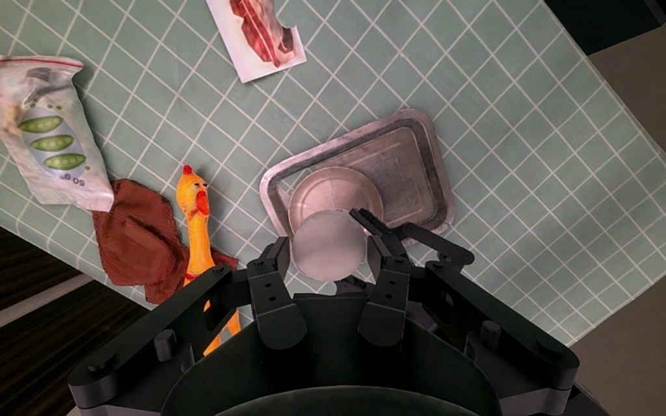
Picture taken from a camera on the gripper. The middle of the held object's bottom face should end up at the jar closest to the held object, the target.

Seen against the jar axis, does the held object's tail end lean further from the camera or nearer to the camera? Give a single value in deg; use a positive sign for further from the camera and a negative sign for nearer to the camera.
0.0
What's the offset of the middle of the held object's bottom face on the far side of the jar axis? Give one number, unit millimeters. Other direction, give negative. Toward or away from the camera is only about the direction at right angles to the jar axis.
-10
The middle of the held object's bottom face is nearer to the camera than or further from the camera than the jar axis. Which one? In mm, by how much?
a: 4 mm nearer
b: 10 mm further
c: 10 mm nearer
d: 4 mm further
c
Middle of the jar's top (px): (339, 246)
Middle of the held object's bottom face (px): (330, 244)
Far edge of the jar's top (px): (340, 270)
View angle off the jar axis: 24.6°
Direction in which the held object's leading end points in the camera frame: [-0.03, -0.24, 0.97]
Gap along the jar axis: 16 mm
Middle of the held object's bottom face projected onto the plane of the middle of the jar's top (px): (330, 236)
